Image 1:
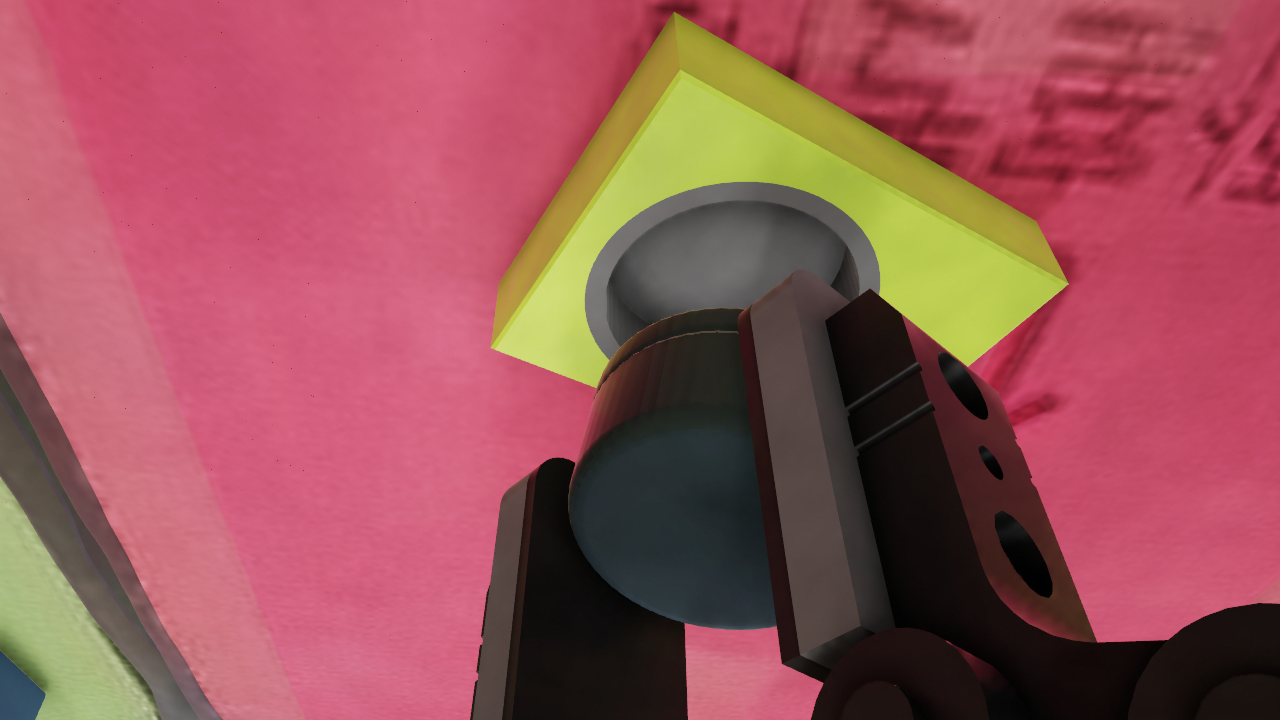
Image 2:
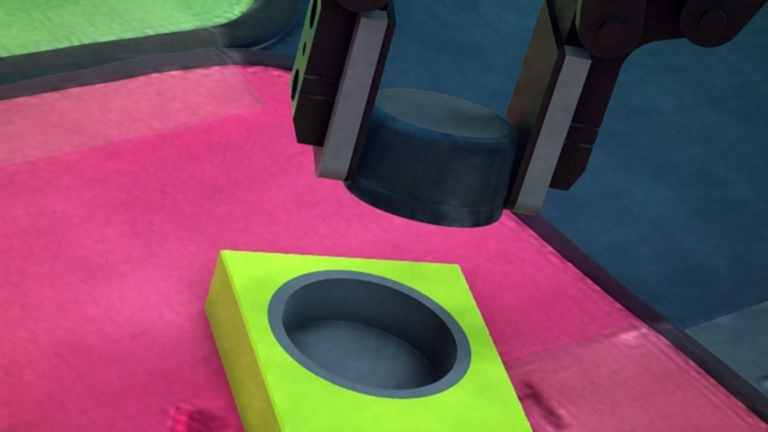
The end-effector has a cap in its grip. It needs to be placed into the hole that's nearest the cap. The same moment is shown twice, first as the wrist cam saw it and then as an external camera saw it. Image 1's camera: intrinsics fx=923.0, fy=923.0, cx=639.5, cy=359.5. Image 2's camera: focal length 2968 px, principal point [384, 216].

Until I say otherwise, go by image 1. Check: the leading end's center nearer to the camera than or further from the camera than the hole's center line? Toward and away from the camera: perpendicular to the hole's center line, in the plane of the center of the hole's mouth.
Nearer

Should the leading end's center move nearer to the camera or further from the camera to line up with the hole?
Further

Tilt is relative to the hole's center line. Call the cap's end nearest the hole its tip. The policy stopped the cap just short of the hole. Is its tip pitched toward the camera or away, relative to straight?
Its tip is pitched away from the camera.

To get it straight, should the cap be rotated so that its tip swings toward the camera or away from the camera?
Toward the camera

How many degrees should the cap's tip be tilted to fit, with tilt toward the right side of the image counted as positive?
-9°

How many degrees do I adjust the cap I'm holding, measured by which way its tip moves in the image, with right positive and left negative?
-9°
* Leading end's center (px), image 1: [732, 423]
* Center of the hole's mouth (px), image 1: [731, 303]
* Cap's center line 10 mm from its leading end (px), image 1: [723, 483]
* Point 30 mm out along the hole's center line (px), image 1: [755, 476]
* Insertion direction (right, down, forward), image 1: [-0.02, -0.72, 0.69]
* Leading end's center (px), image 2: [421, 198]
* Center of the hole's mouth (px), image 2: [369, 332]
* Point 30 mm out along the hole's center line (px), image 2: [408, 208]
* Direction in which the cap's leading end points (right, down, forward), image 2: [-0.22, 0.93, 0.30]
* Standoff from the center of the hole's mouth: 28 mm
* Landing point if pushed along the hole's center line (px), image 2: [385, 313]
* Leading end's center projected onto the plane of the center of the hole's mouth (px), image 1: [713, 263]
